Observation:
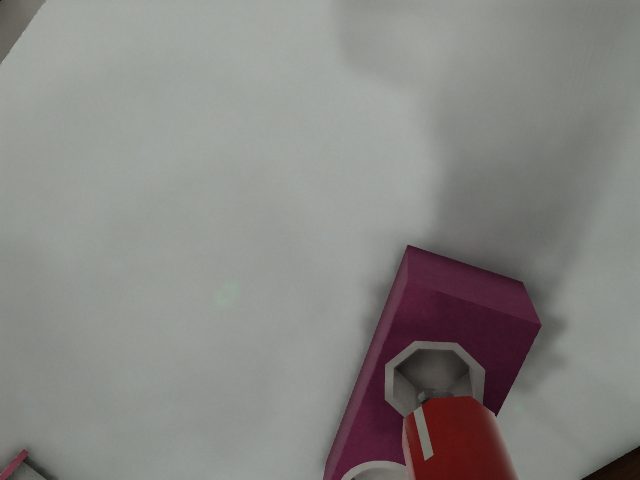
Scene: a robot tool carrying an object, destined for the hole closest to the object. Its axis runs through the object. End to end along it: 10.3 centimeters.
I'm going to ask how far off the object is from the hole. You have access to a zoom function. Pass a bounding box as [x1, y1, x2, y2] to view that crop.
[360, 250, 580, 470]
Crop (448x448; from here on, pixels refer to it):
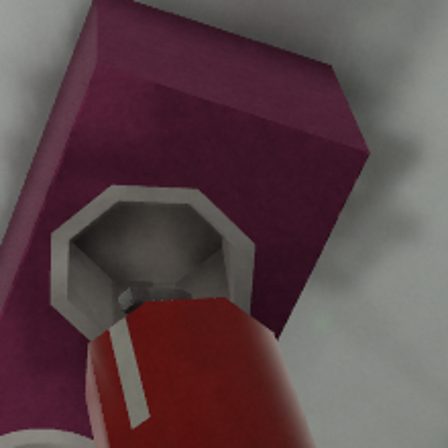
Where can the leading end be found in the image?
(160, 302)
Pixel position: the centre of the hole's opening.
(150, 274)
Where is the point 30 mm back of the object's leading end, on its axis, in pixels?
(196, 431)
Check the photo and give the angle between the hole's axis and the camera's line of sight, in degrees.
33 deg
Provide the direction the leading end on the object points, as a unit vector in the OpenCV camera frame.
[-0.05, -0.53, 0.85]
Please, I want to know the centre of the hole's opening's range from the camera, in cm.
27.2 cm
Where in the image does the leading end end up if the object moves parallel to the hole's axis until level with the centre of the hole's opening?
(156, 252)
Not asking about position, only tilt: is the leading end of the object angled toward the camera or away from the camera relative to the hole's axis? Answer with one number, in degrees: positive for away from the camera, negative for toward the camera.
-14
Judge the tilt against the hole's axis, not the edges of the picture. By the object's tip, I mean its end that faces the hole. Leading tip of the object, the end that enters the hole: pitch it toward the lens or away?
Away
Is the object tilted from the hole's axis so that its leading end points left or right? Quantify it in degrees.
left, 9 deg
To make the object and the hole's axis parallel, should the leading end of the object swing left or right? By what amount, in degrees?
right, 9 deg
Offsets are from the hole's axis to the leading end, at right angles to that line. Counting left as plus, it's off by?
-1.5 mm
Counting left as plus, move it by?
1.5 mm
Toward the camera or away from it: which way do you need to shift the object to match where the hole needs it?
Away
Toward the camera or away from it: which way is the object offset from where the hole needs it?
Toward
